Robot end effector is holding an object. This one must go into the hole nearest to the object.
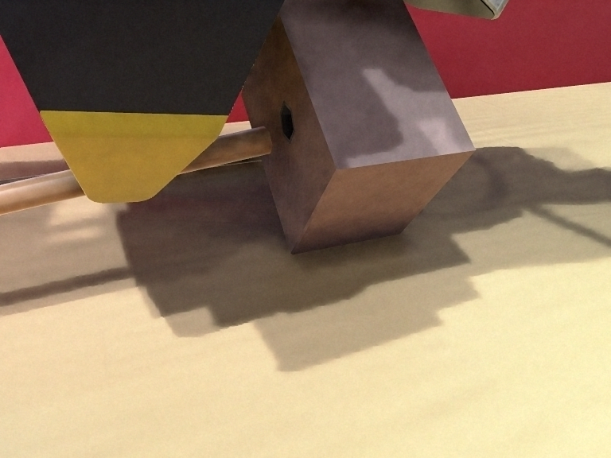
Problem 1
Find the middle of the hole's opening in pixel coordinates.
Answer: (287, 122)

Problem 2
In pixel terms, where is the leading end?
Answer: (267, 139)

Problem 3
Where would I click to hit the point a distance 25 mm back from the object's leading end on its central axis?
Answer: (179, 159)

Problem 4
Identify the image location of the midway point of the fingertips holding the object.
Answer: (117, 194)

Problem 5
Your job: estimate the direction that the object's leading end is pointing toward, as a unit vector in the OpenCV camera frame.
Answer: [0.90, -0.27, 0.35]

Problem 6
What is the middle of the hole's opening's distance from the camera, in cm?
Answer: 15.4 cm

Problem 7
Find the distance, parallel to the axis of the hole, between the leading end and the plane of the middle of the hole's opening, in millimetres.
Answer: 4.9 mm

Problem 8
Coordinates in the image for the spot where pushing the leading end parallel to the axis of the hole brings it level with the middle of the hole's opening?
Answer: (283, 137)

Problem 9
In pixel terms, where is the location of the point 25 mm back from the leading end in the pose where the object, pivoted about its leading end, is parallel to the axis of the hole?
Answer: (177, 150)

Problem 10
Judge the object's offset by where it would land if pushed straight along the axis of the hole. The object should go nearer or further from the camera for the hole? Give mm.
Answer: Nearer, 4.4 mm.

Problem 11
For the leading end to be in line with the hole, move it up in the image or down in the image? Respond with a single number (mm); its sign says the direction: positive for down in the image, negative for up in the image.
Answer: -4.2

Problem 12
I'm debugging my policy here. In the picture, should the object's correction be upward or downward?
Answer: Upward

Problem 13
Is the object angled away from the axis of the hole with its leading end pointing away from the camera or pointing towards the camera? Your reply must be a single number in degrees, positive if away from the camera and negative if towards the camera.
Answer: +2

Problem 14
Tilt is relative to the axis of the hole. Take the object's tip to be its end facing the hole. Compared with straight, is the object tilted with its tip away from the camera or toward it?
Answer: It's tilted with its tip away from the camera.

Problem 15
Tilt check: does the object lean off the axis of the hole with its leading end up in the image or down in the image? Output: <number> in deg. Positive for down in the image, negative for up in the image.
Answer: -6
